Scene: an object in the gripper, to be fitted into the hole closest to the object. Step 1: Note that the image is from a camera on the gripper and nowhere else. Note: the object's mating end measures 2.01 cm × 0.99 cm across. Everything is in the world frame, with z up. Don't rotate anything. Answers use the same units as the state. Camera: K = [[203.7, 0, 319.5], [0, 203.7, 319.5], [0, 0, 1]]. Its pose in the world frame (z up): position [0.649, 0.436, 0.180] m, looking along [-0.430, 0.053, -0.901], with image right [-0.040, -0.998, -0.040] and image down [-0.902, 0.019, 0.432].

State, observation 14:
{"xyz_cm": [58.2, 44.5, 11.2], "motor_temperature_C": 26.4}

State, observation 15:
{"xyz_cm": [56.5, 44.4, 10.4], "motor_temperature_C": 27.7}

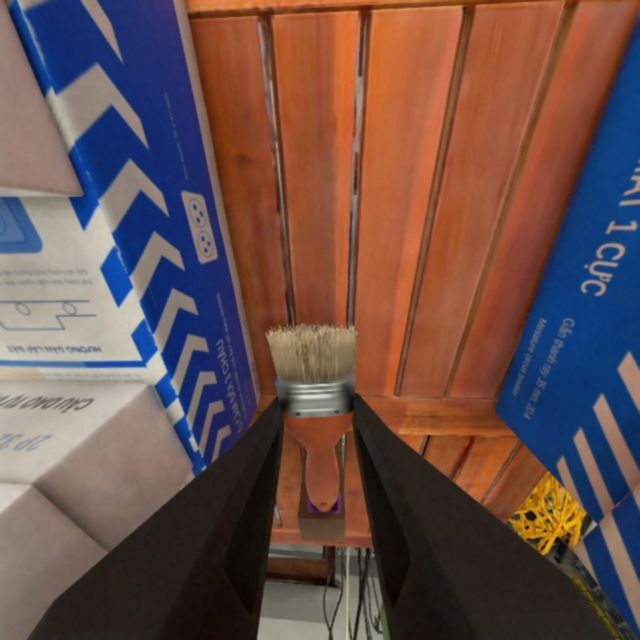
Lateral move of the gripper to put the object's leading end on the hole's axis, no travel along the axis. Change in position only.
[0.0, 0.0, -0.3]
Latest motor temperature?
27.7 C
